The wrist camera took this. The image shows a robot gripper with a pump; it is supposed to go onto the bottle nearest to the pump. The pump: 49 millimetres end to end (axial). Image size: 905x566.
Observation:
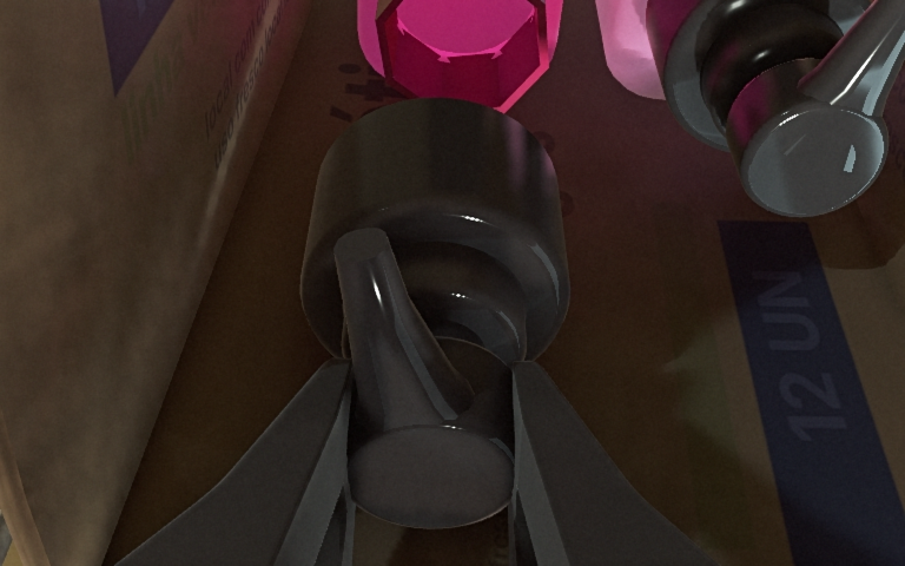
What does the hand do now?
Shift the pump 3.4 mm right and 8.0 mm towards the camera. Then slide it straight on.
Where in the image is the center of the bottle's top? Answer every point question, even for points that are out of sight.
(463, 44)
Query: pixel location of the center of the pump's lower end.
(437, 200)
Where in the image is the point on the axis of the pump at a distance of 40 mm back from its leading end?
(432, 415)
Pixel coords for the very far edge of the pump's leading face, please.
(436, 288)
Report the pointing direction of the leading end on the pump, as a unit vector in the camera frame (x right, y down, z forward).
[0.00, -0.68, 0.73]
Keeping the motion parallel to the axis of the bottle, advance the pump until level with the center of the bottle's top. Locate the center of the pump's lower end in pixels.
(442, 87)
